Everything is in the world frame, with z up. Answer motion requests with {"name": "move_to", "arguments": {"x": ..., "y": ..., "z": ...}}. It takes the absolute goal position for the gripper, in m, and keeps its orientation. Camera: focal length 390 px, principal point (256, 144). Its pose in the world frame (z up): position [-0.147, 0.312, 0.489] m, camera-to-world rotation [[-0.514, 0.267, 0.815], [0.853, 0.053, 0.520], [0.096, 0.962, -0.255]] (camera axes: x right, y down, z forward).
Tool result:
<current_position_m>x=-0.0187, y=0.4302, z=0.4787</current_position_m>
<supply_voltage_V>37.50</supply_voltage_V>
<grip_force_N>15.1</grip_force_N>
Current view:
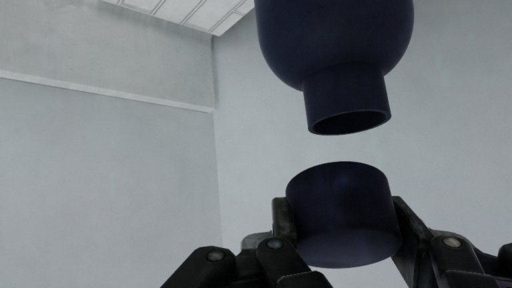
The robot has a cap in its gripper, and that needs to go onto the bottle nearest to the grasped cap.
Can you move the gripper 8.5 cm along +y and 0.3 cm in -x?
{"name": "move_to", "arguments": {"x": -0.0217, "y": 0.5152, "z": 0.4787}}
